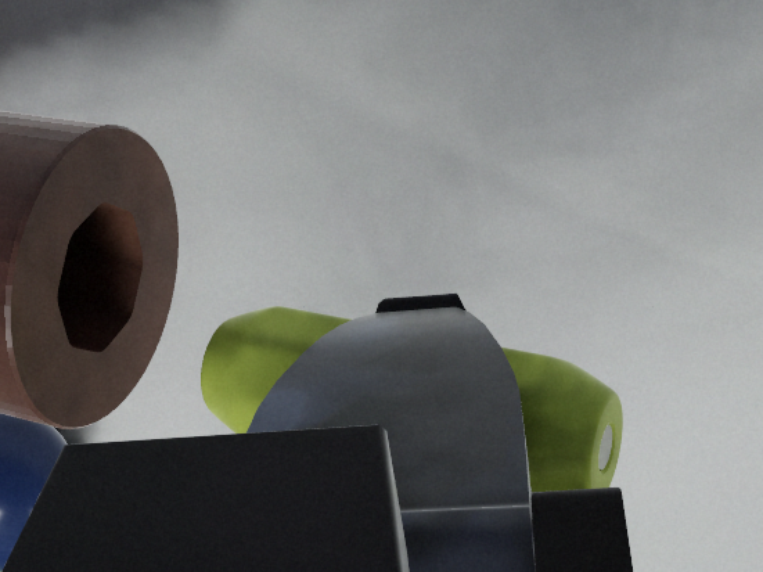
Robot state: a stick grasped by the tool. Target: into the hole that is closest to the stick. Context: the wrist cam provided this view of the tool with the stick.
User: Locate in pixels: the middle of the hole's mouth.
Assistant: [102, 278]
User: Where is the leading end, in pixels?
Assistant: [225, 365]
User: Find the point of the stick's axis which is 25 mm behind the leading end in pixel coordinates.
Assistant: [393, 401]
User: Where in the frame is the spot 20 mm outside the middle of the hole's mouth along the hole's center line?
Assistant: [229, 302]
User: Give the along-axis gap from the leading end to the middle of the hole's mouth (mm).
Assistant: 19 mm
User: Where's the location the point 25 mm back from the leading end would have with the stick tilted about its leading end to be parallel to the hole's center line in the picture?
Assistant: [398, 402]
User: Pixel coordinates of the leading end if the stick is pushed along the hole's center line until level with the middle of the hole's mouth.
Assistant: [109, 340]
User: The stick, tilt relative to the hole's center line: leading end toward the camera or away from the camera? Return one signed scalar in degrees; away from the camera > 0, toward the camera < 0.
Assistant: 4
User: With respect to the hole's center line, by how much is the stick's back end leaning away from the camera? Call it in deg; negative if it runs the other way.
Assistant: -4
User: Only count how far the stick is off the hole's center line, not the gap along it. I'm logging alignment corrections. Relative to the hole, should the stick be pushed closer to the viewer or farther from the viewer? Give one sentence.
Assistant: It should be pushed closer to the viewer.
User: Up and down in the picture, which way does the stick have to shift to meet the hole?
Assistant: Up
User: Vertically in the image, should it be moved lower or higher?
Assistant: Higher
